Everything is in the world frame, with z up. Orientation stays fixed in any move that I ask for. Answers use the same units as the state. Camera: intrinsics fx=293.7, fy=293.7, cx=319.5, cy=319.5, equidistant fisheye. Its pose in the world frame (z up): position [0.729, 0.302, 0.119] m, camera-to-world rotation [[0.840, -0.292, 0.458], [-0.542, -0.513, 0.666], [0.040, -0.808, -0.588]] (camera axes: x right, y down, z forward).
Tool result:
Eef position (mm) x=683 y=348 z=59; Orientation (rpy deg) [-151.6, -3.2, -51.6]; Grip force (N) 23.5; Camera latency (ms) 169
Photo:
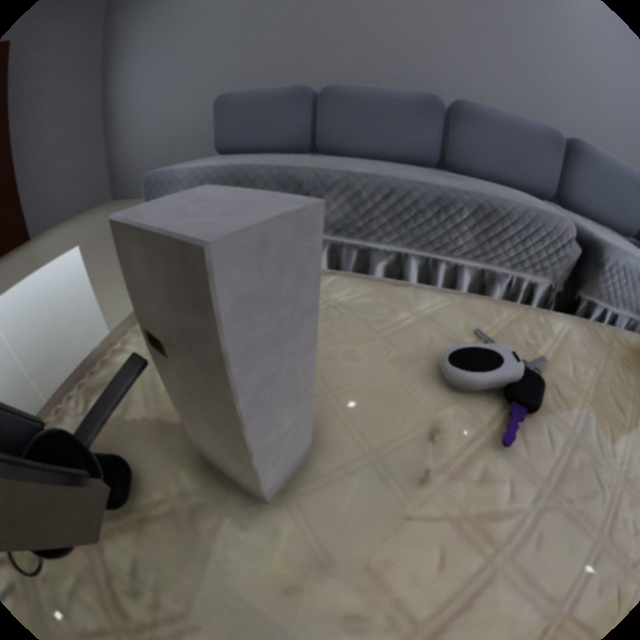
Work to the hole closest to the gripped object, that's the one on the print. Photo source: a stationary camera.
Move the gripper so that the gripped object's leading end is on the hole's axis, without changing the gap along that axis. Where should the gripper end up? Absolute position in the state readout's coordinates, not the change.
x=685 y=344 z=63
